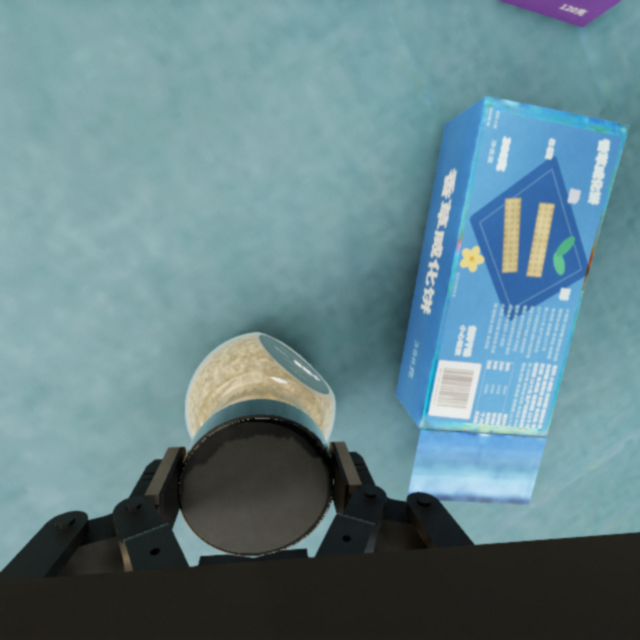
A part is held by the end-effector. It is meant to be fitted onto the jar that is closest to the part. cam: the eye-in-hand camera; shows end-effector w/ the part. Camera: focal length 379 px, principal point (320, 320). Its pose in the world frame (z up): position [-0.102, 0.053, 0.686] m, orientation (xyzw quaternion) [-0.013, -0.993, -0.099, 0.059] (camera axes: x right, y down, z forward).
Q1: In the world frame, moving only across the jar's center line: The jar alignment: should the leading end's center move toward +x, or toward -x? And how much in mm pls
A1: +x, 1 mm
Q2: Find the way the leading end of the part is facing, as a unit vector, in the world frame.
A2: [0.02, 0.01, -1.00]
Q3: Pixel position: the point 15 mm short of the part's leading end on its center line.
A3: (258, 484)
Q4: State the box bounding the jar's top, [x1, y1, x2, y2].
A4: [201, 395, 316, 498]
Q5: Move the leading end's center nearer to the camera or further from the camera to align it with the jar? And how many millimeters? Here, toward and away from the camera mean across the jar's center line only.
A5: further, 6 mm
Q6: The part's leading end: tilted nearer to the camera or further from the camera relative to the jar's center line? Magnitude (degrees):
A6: further, 1 deg
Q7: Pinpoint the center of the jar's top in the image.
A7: (259, 448)
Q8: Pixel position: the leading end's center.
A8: (259, 464)
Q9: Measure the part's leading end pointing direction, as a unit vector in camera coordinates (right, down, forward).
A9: [-0.13, -0.18, 0.97]
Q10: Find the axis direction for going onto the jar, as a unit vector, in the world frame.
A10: [0.00, 0.00, -1.00]
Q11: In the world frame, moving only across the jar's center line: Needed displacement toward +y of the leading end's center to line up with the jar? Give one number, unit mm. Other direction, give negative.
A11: 6
